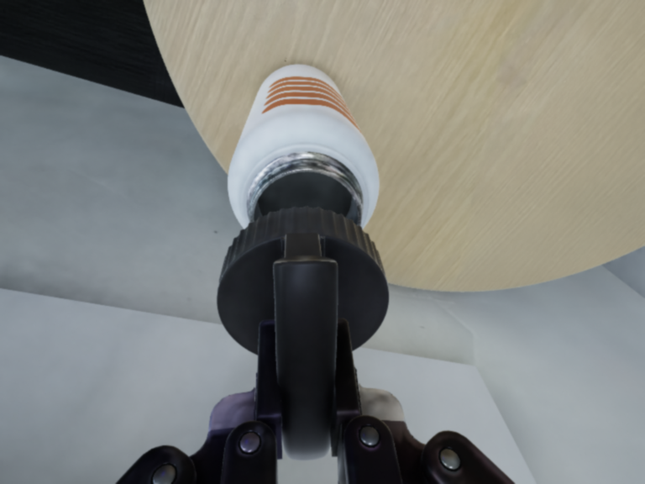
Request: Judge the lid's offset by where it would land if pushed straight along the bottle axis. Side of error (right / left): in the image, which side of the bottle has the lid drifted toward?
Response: Left
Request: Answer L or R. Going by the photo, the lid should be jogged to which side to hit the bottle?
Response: R
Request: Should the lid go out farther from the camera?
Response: No
